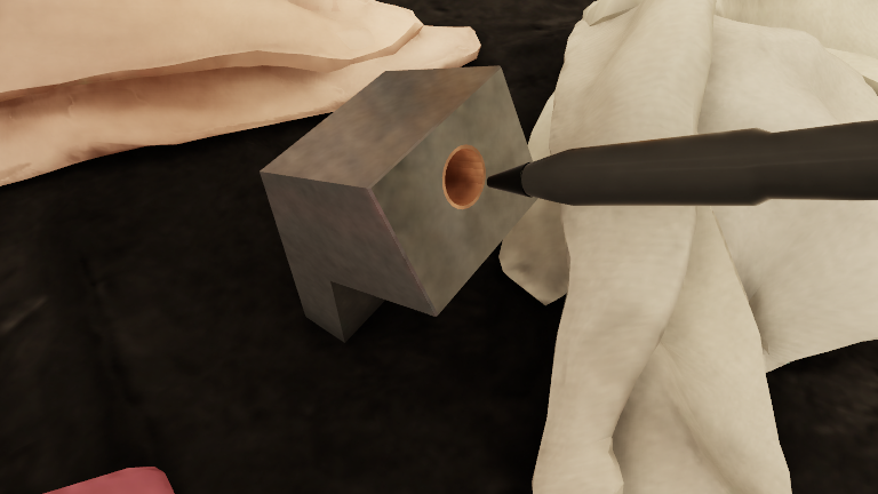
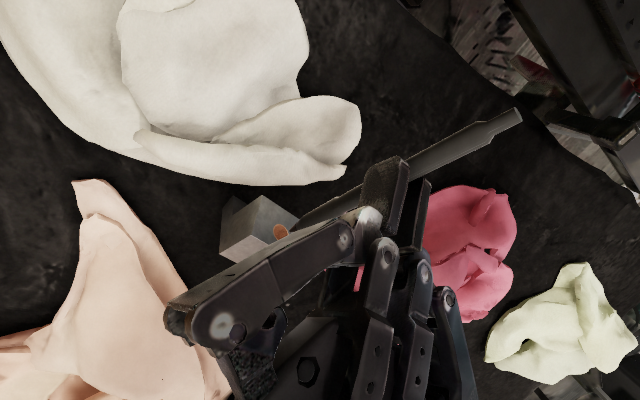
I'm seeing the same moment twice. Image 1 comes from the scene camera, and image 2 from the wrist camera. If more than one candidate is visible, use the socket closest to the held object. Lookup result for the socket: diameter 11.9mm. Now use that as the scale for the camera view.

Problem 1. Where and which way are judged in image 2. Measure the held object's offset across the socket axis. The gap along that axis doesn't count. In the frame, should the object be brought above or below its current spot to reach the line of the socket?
Above
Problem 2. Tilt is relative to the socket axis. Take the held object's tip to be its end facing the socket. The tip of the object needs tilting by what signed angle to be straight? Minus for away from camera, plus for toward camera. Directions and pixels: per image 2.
+7.7°
